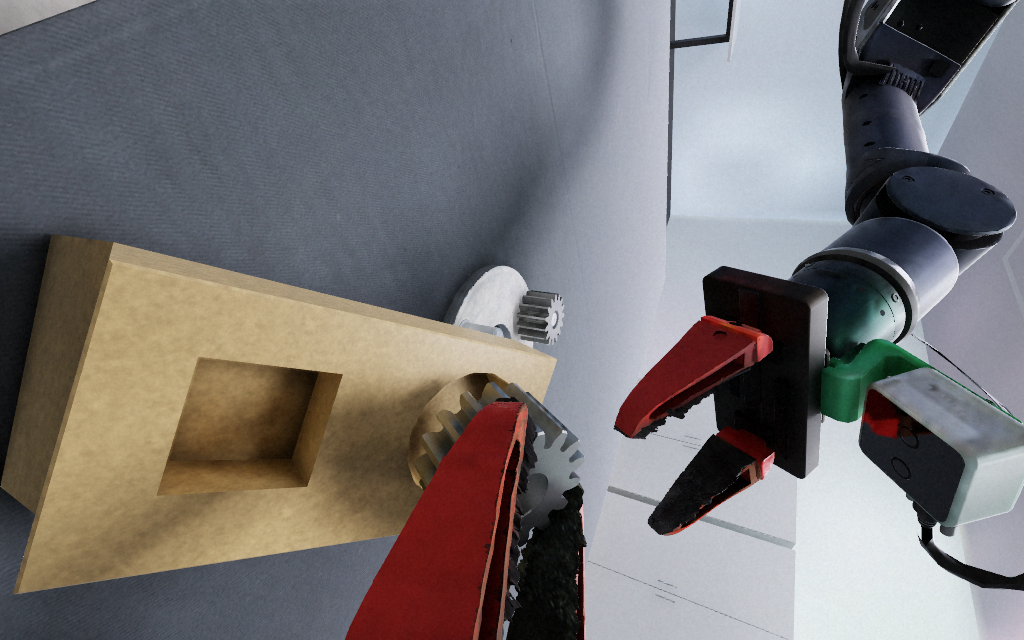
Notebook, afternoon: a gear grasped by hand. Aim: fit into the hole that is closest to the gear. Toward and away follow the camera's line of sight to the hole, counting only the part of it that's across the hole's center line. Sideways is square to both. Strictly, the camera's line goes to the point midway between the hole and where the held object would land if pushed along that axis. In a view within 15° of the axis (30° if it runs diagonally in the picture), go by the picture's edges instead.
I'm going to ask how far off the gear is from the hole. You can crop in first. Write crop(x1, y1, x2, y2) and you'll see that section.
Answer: crop(310, 290, 580, 560)
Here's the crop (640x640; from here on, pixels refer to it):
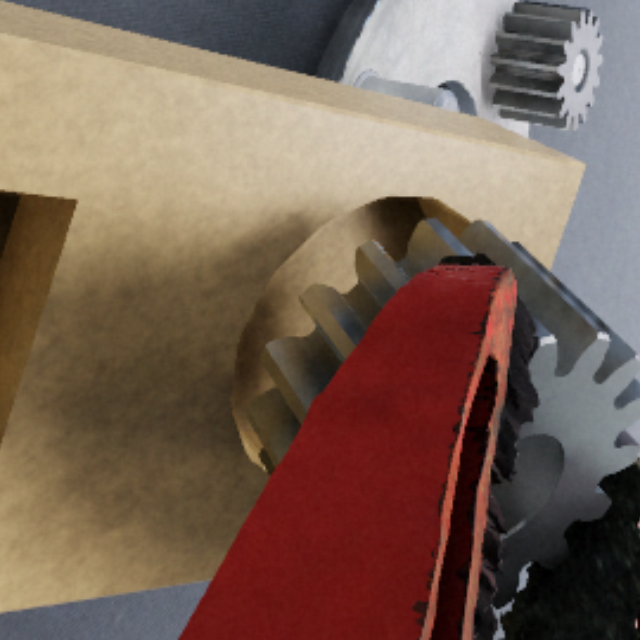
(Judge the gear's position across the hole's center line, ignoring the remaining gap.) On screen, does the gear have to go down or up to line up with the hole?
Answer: Down
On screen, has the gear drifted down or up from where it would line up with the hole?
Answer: Up
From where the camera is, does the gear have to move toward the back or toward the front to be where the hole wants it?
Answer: back
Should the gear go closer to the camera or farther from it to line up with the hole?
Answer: Farther
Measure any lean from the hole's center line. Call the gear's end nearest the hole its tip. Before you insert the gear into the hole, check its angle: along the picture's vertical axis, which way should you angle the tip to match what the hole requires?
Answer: Down
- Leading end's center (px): (400, 355)
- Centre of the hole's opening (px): (374, 343)
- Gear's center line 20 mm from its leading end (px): (485, 461)
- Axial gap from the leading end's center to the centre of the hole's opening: 9 mm
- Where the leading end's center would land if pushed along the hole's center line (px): (361, 325)
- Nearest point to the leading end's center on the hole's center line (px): (413, 374)
